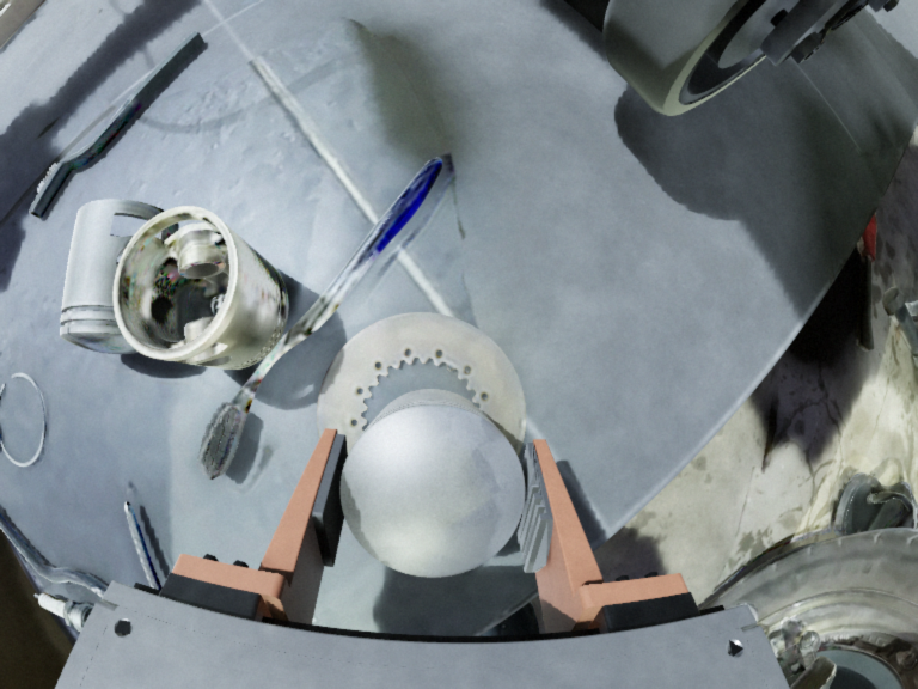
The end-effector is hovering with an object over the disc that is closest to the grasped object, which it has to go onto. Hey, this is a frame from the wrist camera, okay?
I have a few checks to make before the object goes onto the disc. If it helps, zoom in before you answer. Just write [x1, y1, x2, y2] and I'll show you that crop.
[180, 219, 650, 689]
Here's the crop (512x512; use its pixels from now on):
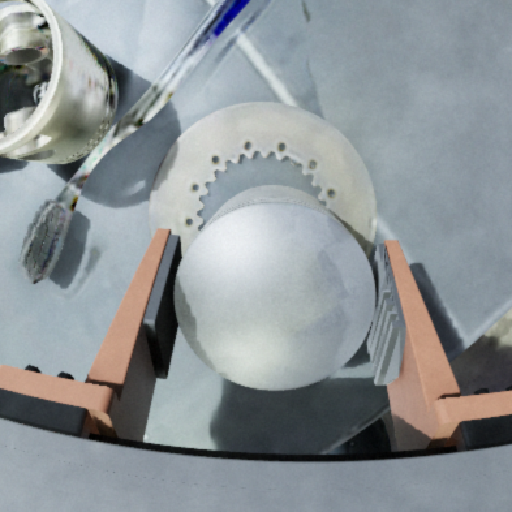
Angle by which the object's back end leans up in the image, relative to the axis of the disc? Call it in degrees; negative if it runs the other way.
-5
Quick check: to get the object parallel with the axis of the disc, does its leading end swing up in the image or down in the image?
down
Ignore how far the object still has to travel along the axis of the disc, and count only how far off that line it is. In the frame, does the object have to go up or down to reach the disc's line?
It has to go up in the frame.
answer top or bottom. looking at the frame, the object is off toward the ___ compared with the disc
bottom
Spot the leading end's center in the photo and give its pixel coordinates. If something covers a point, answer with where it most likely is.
[273, 255]
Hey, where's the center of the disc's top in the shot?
[262, 216]
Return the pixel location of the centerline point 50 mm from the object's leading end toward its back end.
[274, 291]
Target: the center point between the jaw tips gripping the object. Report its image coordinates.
[276, 271]
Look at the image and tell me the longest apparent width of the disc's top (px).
229 px
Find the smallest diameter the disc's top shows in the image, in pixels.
226 px
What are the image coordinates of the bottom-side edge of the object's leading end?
[273, 321]
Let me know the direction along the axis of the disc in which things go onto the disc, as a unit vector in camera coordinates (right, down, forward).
[-0.07, 0.11, 0.99]
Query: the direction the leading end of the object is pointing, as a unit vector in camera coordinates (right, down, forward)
[-0.07, 0.03, 1.00]
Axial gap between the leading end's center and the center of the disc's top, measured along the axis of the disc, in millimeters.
Can't tell exactly when looking along the axis: roughly 0 to 12 mm. A look from the side would help.
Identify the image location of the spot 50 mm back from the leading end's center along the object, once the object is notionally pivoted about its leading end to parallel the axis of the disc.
[275, 278]
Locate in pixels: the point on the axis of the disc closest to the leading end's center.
[262, 217]
